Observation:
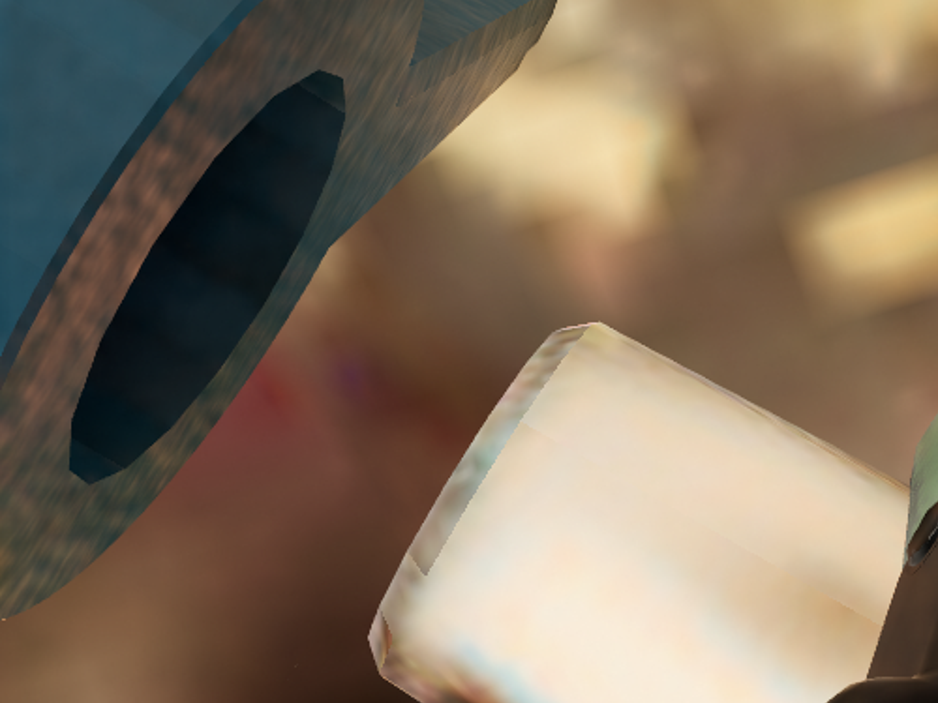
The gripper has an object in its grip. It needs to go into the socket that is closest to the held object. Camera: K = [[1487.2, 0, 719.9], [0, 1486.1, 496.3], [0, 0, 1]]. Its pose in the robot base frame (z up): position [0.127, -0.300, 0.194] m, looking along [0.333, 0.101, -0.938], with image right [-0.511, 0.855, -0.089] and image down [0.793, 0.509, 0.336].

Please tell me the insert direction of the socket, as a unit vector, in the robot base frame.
[-0.01, -1.00, 0.00]
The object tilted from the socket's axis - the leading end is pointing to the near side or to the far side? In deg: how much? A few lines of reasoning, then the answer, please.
Leading end at (467, 484)
30 mm back along its center line: (780, 671)
If it were straight, that would be at (777, 670)
The difference has a component of 3.7 px to the near side
At about 2.39 px/mm, that's 3.7 / 2.39 = 1.5 mm
Its tail end leans asin(1.5 / 30) = 3° that way, so its leading end points to the far side
=> Far side, 3°
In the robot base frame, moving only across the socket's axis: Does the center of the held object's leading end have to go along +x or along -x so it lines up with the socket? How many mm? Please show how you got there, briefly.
Move toward the bottom of the picture ≈ -3.7 mm, along [0.92, -0.01, 0.39]
Move to the far side ≈ 0.5 mm, along [0.39, 0.00, -0.92]
x: -3.7 × 0.92 + 0.5 × 0.39 = -3.2 mm
=> -x, 3.2 mm
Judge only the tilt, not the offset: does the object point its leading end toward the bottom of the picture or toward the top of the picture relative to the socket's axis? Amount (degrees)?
0°
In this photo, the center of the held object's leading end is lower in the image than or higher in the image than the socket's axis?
Lower
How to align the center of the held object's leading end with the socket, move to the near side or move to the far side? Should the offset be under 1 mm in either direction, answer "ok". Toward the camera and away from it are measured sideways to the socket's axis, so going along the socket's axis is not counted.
ok
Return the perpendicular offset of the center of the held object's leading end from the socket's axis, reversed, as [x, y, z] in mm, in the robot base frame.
[-3.2, 0.0, -1.9]
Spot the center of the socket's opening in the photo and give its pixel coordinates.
(216, 280)
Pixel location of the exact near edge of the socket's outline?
(156, 238)
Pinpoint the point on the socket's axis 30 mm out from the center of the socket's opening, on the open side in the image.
(537, 474)
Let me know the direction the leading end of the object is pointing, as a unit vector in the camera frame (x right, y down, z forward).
[-0.86, -0.51, -0.05]
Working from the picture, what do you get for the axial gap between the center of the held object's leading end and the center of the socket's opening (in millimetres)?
25.6 mm
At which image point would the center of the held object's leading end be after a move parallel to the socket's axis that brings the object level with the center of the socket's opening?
(190, 318)
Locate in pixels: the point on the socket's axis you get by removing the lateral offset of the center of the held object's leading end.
(491, 446)
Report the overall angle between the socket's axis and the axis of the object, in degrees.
3°
